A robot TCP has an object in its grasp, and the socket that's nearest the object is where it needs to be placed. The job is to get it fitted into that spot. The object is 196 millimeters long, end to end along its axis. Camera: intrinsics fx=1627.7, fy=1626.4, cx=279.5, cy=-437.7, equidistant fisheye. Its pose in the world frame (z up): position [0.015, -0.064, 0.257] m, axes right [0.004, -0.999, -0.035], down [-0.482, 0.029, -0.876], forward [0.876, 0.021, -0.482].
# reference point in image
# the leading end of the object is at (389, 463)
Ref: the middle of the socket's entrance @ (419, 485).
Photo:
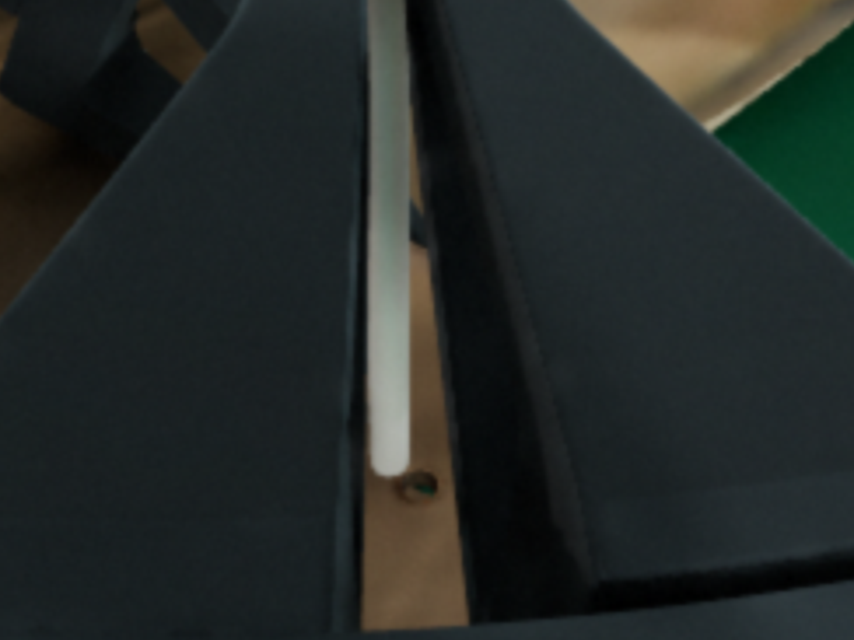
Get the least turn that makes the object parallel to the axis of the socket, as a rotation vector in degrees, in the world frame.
[1, 0, 0]

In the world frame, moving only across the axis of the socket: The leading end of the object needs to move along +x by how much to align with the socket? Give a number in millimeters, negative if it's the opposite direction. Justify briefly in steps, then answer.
Move right ≈ 3.8 mm, along [-0.08, -1.00, 0.00]
Move farther from the camera ≈ -1.7 mm, along [1.00, -0.08, 0.00]
x: 3.8 × -0.08 + -1.7 × 1.0 = -2.0 mm
Answer: -2.0

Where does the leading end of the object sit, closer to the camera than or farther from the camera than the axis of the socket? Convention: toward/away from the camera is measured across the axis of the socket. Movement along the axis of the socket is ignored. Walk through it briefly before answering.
Lower end at (389, 463), socket at (419, 485)
Gap along the axis ≈ 2.6 mm
Pushed straight in, it lands at (389, 472)
Its miss has a component of 11.6 px farther from the camera
Scale that way ≈ 6.76 px/mm
Offset = 11.6 / 6.76 = 1.7 mm
Answer: farther
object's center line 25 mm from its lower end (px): (388, 356)
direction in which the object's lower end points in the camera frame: [0.05, 0.88, 0.48]
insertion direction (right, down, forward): [0.04, 0.88, 0.48]
